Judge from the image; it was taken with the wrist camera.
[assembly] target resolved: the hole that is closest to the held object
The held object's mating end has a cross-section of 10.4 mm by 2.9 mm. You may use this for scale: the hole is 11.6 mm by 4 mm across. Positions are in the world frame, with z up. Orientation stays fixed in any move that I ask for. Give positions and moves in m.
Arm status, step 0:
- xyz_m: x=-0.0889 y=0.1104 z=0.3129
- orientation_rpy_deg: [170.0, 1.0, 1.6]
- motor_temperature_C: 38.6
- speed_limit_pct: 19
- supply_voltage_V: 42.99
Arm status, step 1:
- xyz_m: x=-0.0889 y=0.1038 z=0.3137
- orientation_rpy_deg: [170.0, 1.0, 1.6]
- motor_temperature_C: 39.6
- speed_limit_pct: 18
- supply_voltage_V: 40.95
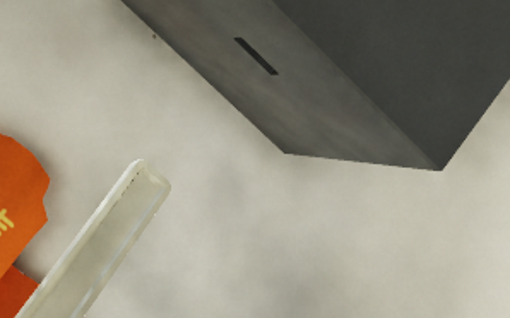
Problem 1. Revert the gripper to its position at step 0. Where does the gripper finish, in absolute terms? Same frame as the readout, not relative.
x=-0.0889 y=0.1104 z=0.3129
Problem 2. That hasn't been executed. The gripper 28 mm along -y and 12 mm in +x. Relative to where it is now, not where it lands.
x=0.0120 y=-0.0280 z=0.0000
